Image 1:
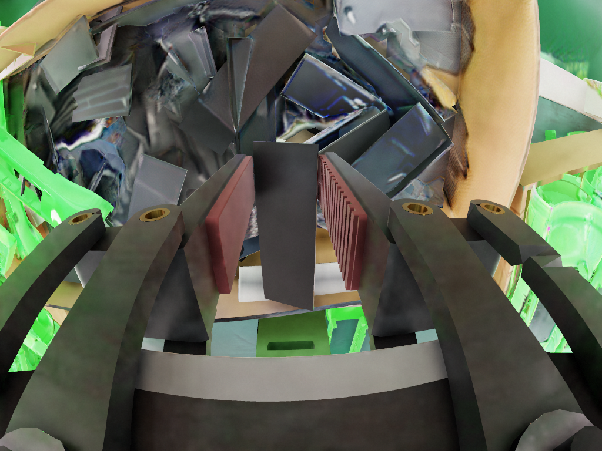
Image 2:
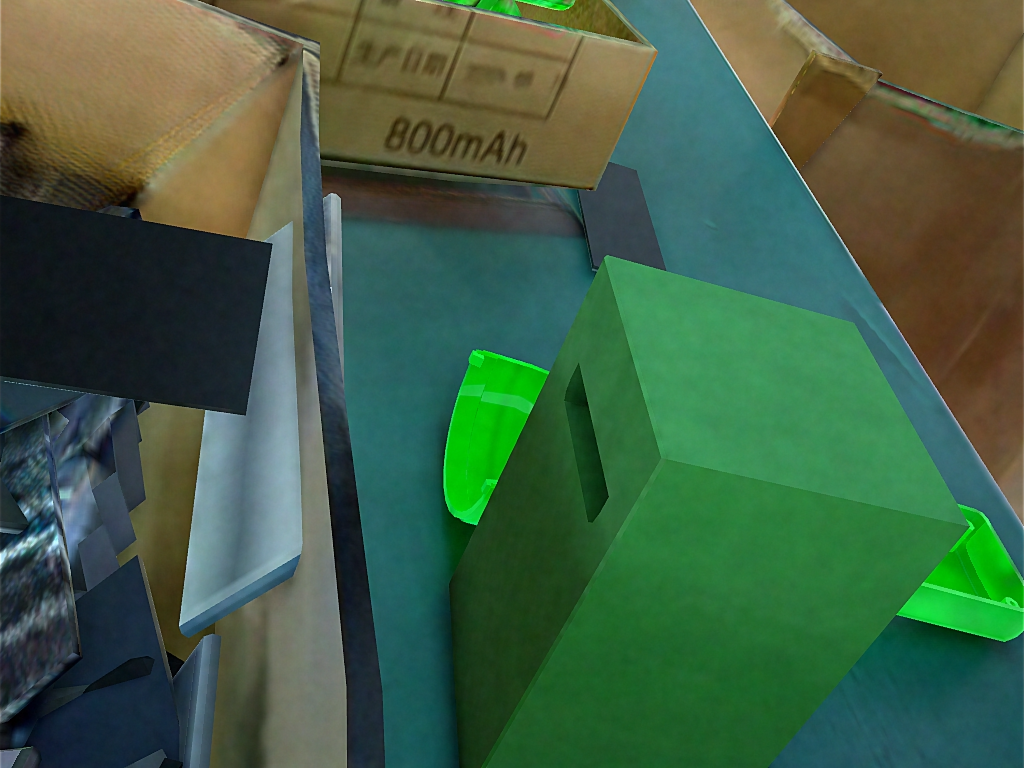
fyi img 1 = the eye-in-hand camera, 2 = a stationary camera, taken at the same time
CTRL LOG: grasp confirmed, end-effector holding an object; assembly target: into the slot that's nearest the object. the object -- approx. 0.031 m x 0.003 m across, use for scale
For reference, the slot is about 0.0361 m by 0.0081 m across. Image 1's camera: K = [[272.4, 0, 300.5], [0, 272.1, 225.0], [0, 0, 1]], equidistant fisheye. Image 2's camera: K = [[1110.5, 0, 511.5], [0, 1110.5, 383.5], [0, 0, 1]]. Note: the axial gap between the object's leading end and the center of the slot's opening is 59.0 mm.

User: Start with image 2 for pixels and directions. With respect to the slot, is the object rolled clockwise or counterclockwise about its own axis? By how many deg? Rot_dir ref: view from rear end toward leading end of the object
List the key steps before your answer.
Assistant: Across its leading end, its midline runs from [245, 415] to [271, 248]
Matched to the slot, that would run from [249, 390] to [267, 275]
So it's rolled about 23° clockwise
=> Clockwise, 23°

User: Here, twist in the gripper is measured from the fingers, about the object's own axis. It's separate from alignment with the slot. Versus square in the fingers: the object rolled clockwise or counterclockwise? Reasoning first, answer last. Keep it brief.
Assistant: Across its leading end, its midline runs from [245, 415] to [271, 248]
Square in the fingers, that would run from [250, 389] to [267, 275]
So it's rolled about 24° clockwise
=> Clockwise

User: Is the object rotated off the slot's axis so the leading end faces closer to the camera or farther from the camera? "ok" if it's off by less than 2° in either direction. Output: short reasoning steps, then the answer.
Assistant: If it were straight, the object would be seen about 87° from end-on
It's seen about 90° from end-on
Its rear end leans 90 - 87 = 3° farther from the camera, so its leading end points closer to the camera
=> Closer

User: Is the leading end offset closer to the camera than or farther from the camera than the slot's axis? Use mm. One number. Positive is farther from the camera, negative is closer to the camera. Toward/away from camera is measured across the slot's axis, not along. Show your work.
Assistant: Image 2: leading end at [259, 328], slot at [584, 441]
Image 1: leading end at [288, 303], slot at [290, 345]
Let g be the gap along the axis, d the offset away from image 2's camera, and s the offset downward in image 2
s ≈ -6.3 mm
In image 2 it looks 53.5 mm out along the axis: 0.94 g + 0.35 d + 0.01 s = 53.5
In image 1 it looks -0.2 mm across the axis (right is positive): 0.81 d - 0.59 s = -0.2
Solving: g = 58.8 mm, d = -4.8 mm
=> -4.8

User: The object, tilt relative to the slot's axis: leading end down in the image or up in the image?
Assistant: Up
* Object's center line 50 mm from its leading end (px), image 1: [286, 228]
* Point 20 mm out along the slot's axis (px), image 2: [476, 417]
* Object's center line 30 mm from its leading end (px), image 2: [58, 296]
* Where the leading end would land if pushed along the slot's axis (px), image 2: [601, 408]
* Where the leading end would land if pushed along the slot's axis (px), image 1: [291, 354]
